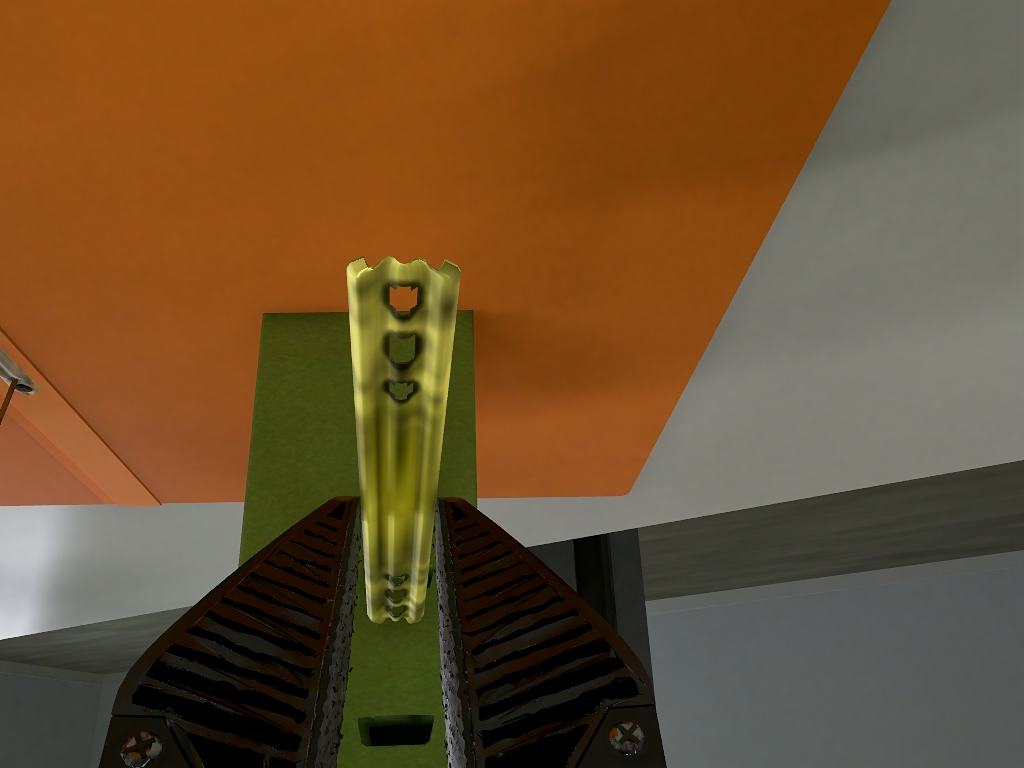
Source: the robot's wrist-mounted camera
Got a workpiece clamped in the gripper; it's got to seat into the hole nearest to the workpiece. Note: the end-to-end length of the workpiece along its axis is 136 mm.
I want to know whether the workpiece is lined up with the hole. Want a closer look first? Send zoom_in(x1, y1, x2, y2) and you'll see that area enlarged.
zoom_in(280, 470, 520, 710)
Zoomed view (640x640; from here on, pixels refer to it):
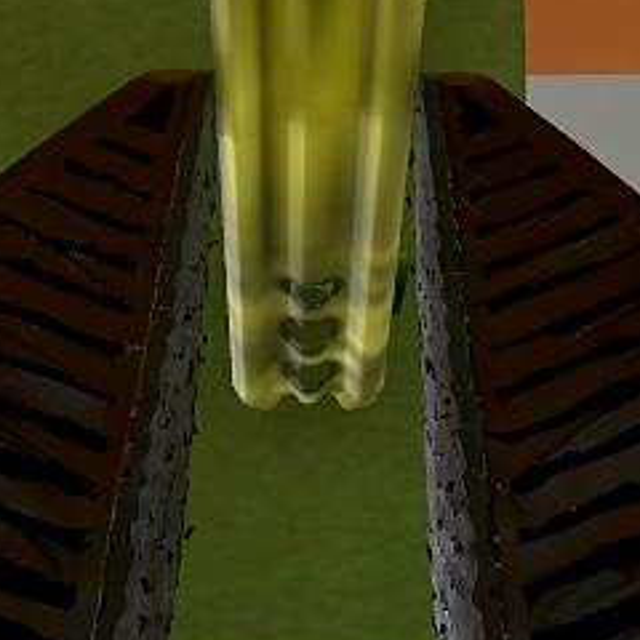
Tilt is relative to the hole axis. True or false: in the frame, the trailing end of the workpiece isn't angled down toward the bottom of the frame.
True
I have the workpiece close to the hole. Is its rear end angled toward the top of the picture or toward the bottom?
Top
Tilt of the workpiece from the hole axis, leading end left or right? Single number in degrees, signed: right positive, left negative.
-5
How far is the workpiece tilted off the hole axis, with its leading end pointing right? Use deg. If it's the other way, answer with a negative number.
-5
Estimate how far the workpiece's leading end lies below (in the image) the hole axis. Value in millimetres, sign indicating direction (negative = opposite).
12.5
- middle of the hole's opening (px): (316, 286)
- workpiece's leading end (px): (308, 399)
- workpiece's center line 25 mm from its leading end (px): (310, 307)
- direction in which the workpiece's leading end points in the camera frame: [-0.12, 0.53, 0.84]
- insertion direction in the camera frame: [-0.03, 0.43, 0.90]
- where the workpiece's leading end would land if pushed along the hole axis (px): (316, 418)
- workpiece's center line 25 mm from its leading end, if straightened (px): (282, 338)
